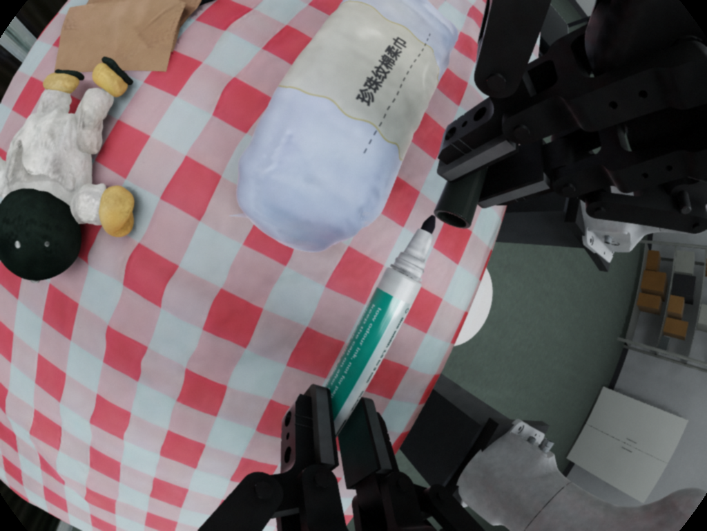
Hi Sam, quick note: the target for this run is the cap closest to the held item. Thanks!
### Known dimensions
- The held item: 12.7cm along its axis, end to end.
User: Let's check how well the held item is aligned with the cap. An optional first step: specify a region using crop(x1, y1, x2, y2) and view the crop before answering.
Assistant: crop(380, 160, 500, 280)
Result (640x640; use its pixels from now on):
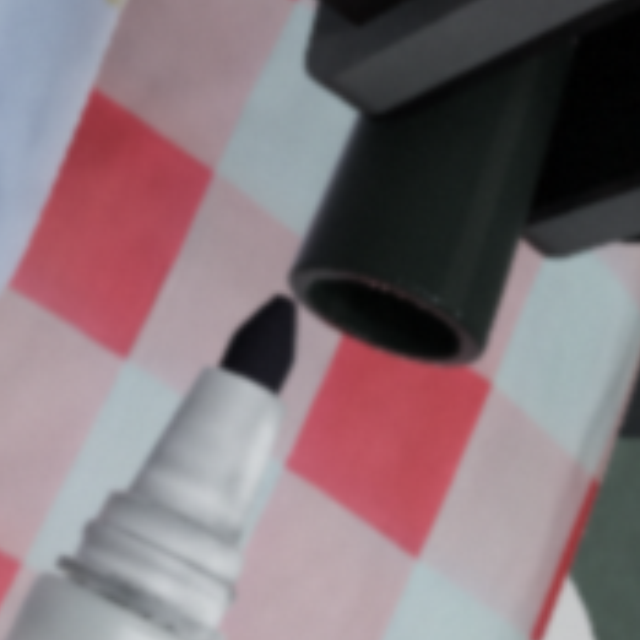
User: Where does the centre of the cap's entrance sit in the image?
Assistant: (383, 319)
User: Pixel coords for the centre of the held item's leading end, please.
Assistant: (286, 298)
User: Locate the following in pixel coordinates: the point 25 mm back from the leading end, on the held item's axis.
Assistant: (143, 596)
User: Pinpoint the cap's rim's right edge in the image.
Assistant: (459, 351)
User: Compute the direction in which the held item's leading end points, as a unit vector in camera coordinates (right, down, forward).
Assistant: [0.45, -0.89, -0.04]
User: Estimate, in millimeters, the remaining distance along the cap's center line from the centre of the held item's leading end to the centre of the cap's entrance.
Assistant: 2 mm
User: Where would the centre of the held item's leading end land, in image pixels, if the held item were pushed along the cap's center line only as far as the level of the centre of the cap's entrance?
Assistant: (296, 274)
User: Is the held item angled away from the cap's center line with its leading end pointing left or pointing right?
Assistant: Right
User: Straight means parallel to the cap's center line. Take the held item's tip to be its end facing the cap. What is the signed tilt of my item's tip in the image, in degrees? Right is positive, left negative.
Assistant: 3.1°
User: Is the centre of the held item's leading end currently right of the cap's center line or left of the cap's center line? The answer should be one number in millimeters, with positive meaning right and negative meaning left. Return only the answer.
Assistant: -7
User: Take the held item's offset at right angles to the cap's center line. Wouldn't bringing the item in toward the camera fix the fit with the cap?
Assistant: No
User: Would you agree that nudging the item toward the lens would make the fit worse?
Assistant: Yes
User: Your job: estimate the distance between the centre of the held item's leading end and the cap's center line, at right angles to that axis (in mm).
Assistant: 8 mm
